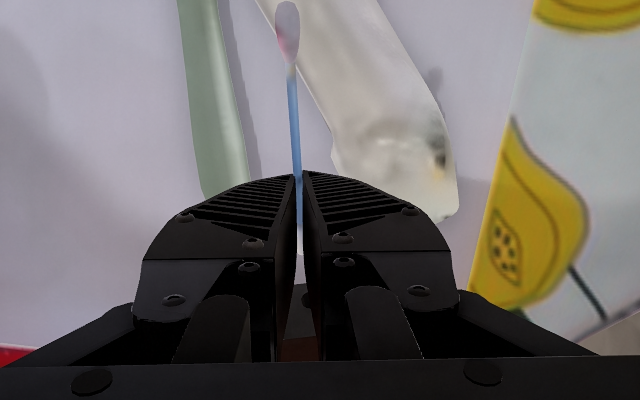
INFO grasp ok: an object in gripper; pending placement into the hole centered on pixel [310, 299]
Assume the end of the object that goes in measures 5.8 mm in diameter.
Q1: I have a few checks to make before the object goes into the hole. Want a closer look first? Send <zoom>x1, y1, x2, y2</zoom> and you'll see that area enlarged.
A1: <zoom>210, 160, 400, 350</zoom>
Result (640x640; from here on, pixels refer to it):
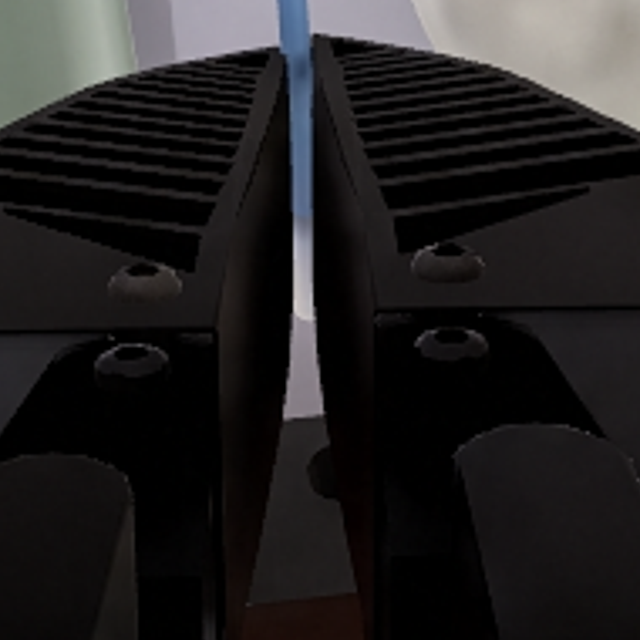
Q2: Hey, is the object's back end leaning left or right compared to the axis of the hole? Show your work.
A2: Leading end at (313, 312)
30 mm back along its center line: (296, 70)
If it were straight, that would be at (264, 95)
The difference has a component of 36.9 px right
At about 11.9 px/mm, that's 36.9 / 11.9 = 3.1 mm
Its back end leans asin(3.1 / 30) = 6° that way, so its leading end points left
Answer: right
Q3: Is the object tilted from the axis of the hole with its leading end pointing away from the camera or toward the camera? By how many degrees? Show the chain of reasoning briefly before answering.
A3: If it were straight, the object would be seen about 38° from end-on
It's seen about 43° from end-on
Its back end leans 43 - 38 = 5° away from the camera, so its leading end points toward the camera
Answer: toward, 5 degrees
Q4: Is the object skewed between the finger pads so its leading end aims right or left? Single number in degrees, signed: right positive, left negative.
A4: +1
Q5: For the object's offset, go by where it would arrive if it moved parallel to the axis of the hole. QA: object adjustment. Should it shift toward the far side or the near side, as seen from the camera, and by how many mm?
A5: Near side, 7.6 mm
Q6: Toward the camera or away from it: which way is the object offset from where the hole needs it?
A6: Away
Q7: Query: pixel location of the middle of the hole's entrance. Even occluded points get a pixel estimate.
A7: (339, 471)
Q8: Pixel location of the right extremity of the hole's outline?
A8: (372, 463)
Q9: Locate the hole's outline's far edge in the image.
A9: (333, 443)
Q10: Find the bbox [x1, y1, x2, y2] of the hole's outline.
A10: [307, 442, 372, 500]
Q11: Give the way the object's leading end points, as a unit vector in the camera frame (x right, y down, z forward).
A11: [0.03, 0.75, 0.66]
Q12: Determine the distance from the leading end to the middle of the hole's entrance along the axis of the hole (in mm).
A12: 16.5 mm
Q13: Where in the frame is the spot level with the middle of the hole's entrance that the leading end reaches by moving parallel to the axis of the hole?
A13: (335, 407)
